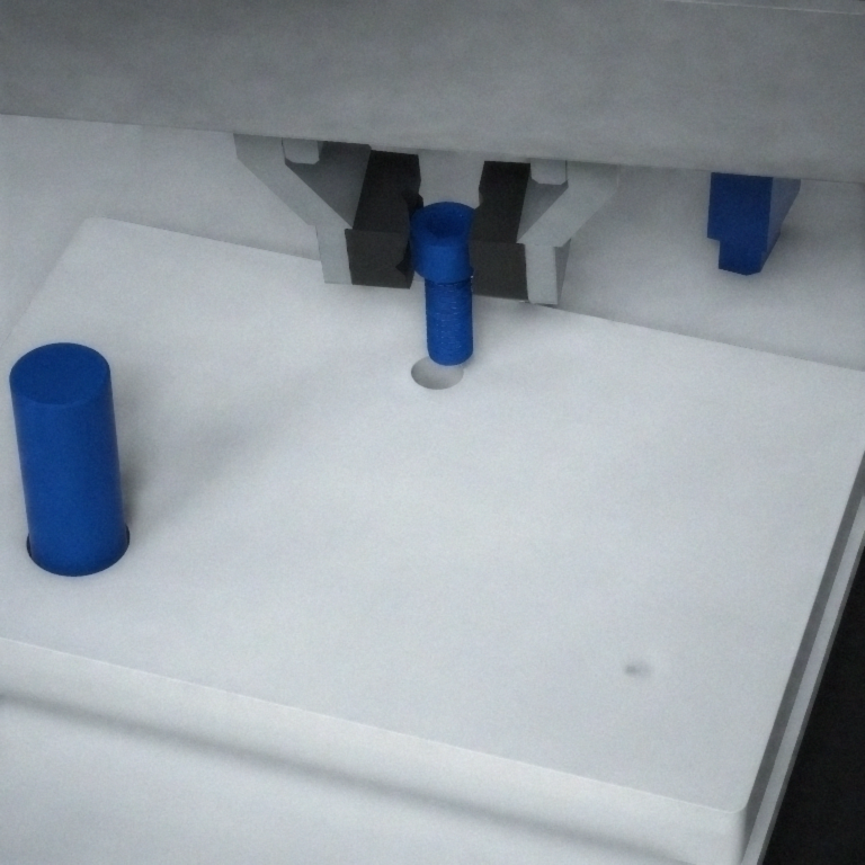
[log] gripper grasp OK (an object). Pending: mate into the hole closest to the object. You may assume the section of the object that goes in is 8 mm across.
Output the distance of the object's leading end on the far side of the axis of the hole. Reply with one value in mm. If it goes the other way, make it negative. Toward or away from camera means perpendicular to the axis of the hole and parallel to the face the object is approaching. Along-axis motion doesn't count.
+2.4
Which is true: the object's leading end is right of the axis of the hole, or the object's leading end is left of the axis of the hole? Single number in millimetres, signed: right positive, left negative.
+2.2
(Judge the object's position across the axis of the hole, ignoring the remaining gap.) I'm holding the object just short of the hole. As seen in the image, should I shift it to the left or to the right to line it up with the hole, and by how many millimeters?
To the left, 2.2 mm
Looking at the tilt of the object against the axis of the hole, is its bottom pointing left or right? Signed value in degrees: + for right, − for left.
+1
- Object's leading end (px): (450, 350)
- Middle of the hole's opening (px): (437, 371)
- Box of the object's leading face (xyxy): [427, 335, 473, 365]
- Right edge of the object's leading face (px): (473, 350)
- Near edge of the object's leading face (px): (450, 365)
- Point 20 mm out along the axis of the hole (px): (436, 282)
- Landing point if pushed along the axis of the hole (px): (450, 362)
